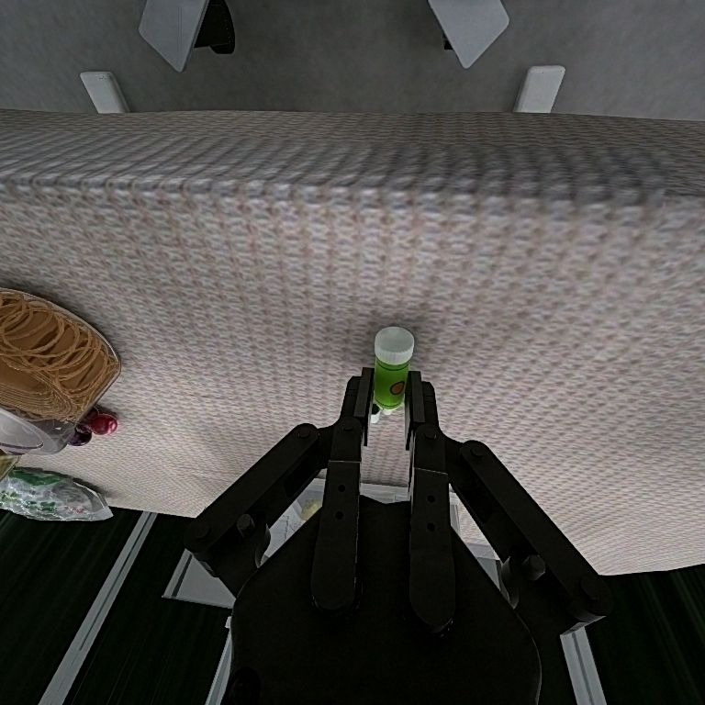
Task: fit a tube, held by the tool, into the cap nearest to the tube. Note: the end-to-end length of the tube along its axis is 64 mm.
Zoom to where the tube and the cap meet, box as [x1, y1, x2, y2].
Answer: [340, 370, 440, 470]
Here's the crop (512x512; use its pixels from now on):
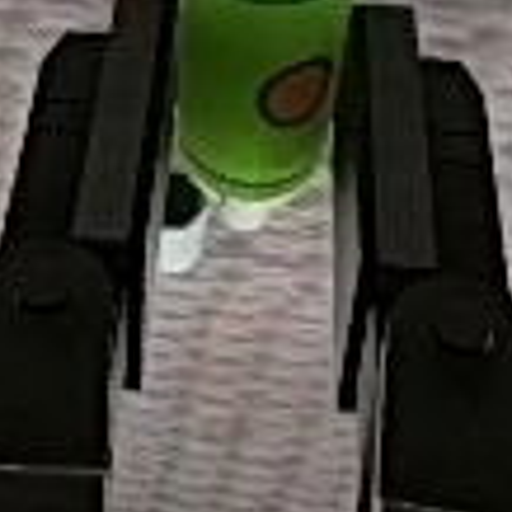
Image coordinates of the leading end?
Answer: [242, 209]
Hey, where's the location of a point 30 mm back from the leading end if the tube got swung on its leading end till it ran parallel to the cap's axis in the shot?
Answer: [255, 63]
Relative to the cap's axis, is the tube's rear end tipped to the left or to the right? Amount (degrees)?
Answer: right, 0.6°
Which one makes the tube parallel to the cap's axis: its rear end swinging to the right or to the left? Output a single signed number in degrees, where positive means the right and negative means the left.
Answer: -0.6
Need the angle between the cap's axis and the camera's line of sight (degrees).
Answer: 32.0°
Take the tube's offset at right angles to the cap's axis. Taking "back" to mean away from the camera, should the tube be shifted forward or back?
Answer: back
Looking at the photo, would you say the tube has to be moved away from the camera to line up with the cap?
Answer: Yes
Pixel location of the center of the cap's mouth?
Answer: [170, 200]
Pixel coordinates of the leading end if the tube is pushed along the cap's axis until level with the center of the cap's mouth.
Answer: [239, 242]
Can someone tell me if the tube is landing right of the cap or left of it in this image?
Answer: It's landing right of it.
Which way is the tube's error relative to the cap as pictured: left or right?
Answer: Right
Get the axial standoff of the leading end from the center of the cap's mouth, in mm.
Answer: 7.8 mm
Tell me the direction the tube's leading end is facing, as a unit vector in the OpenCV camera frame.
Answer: [0.03, 0.68, 0.73]
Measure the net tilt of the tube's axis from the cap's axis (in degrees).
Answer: 0.7°
